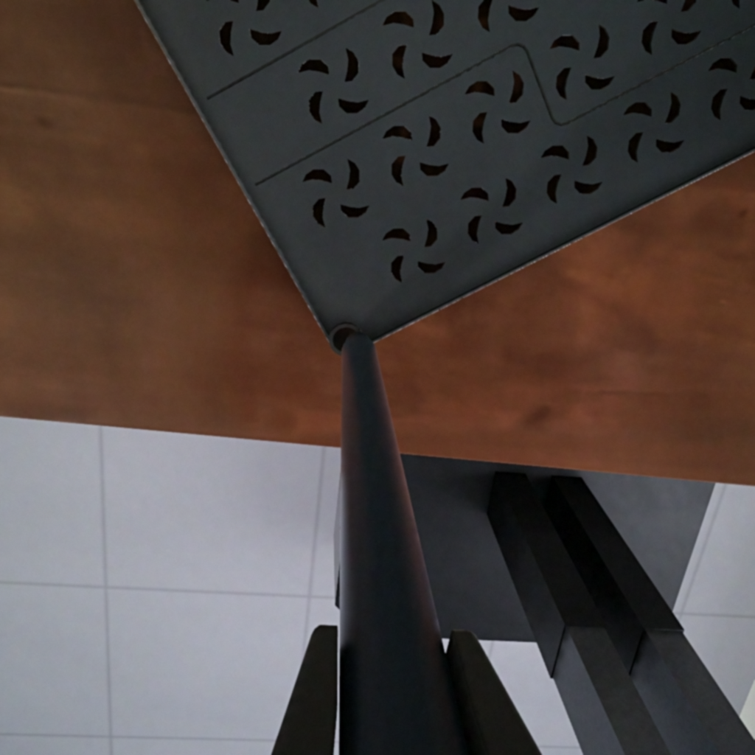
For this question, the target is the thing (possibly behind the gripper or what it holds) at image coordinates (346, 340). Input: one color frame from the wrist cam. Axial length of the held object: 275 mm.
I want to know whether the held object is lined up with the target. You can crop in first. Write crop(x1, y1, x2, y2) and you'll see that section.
crop(310, 310, 410, 410)
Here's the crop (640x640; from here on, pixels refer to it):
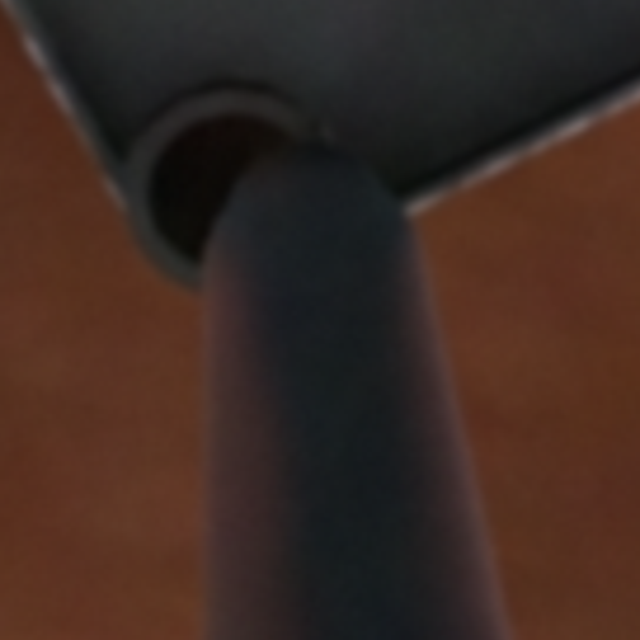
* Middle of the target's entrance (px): (232, 194)
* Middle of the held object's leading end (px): (308, 223)
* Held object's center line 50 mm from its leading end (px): (325, 376)
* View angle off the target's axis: 19°
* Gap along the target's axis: 0.2 cm
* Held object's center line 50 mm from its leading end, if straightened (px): (344, 477)
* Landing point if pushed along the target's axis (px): (307, 216)
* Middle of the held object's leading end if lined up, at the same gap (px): (233, 201)
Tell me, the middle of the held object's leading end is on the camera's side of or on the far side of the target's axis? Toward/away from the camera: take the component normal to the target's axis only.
Far side
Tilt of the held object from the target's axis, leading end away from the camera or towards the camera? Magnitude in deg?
Away, 8°
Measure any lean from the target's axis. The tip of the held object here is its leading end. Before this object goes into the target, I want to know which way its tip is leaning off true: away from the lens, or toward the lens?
Away from the lens
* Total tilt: 8°
